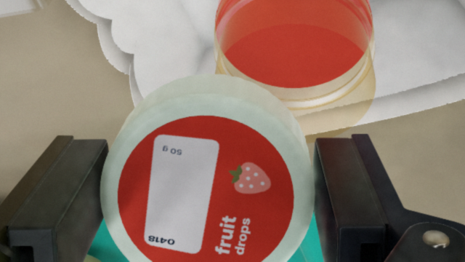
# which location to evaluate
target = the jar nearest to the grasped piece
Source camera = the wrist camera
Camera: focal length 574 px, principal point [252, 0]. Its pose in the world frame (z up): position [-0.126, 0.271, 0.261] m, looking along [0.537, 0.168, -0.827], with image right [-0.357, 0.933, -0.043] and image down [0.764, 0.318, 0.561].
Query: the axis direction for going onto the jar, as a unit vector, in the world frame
[0.00, 0.00, -1.00]
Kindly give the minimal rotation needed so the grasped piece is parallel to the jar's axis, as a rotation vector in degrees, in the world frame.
[-7, 23, 0]
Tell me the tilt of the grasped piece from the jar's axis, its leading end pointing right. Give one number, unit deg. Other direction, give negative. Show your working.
Leading end at [211, 167]
10 mm back along its center line: [209, 184]
If it were straight, that would be at [208, 197]
The difference has a component of 0.8 px right
At about 3.75 px/mm, that's 0.8 / 3.75 = 0.2 mm
Its rear end leans asin(0.2 / 10) = 1° that way, so its leading end points left
=> -1
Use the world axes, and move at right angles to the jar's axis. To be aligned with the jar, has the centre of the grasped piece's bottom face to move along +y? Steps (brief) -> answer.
Move right ≈ 22.4 mm, along [-0.32, 0.95, 0.00]
Move farther from the camera ≈ -14.8 mm, along [0.95, 0.32, 0.00]
y: 22.4 × 0.95 + -14.8 × 0.32 = 16.5 mm
=> Yes
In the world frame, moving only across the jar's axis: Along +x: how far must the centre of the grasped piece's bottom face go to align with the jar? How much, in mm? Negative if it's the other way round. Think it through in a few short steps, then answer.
Move right ≈ 22.4 mm, along [-0.32, 0.95, 0.00]
Move farther from the camera ≈ -14.8 mm, along [0.95, 0.32, 0.00]
x: 22.4 × -0.32 + -14.8 × 0.95 = -21.2 mm
=> -21.2
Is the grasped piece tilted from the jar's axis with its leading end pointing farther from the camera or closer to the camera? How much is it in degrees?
Farther, 24 degrees
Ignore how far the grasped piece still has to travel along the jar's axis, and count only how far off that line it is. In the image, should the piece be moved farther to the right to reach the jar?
Yes
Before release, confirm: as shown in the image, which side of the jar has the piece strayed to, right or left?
Left
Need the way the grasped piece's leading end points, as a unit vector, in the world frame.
[0.39, 0.11, -0.91]
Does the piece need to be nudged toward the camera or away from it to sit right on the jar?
Toward it
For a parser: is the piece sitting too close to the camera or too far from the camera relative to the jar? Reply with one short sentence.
It is too far from the camera.
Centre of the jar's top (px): [294, 89]
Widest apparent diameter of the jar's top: 162 px
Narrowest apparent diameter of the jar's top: 120 px
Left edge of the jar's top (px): [212, 84]
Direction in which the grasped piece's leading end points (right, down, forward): [0.00, -0.17, 0.98]
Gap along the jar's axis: 18.0 mm
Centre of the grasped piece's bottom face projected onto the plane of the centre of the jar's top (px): [217, 120]
